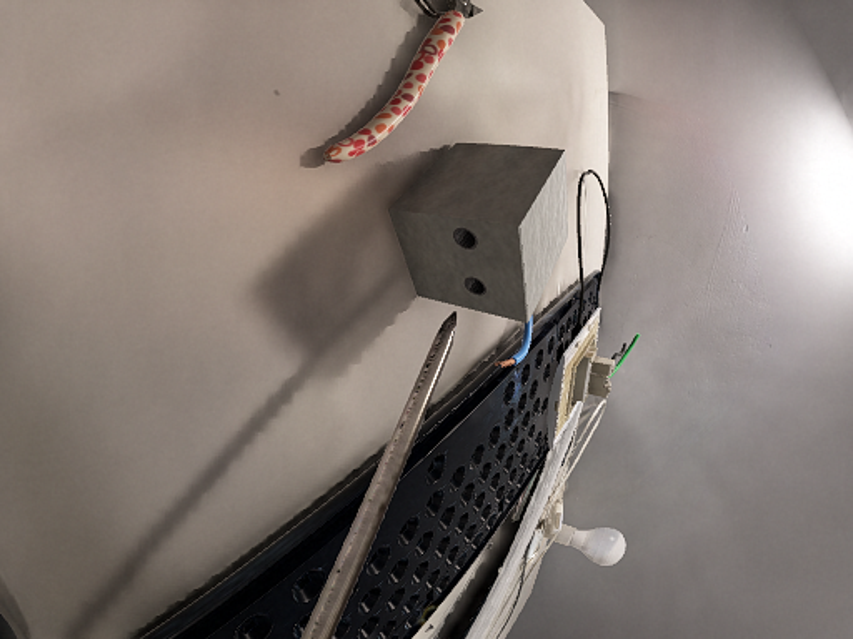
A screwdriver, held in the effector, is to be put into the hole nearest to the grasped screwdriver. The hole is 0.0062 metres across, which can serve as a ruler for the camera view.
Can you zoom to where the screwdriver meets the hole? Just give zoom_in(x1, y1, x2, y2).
zoom_in(360, 220, 530, 390)
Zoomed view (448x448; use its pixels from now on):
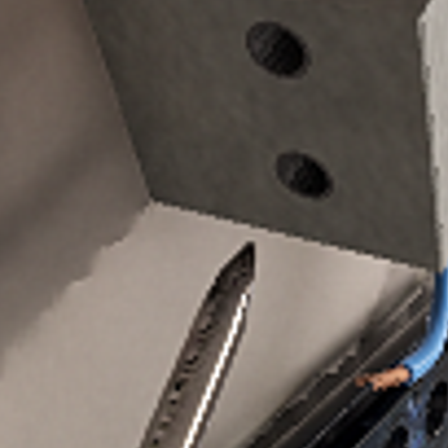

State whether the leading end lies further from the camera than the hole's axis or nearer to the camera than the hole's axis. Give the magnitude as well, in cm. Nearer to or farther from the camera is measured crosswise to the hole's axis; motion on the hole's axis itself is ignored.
nearer, 0.1 cm

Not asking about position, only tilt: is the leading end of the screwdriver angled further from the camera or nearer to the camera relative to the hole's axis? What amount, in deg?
further, 11°

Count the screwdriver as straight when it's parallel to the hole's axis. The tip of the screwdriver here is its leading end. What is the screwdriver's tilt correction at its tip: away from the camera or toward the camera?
The tip needs 11° toward the camera.

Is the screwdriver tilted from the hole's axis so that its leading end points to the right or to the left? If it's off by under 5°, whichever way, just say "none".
left

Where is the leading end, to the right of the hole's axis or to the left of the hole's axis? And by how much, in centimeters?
left, 0.1 cm

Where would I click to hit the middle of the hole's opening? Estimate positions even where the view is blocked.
(303, 176)

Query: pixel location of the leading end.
(251, 246)

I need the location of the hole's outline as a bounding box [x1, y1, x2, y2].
[280, 156, 327, 195]

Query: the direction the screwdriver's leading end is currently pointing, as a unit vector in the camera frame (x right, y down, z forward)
[0.32, -0.67, 0.67]

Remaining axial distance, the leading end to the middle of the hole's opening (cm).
1.3 cm

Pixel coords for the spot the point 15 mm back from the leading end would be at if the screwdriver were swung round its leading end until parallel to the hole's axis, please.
(184, 350)

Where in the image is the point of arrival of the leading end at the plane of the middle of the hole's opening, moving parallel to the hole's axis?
(301, 169)

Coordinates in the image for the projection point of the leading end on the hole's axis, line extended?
(254, 253)
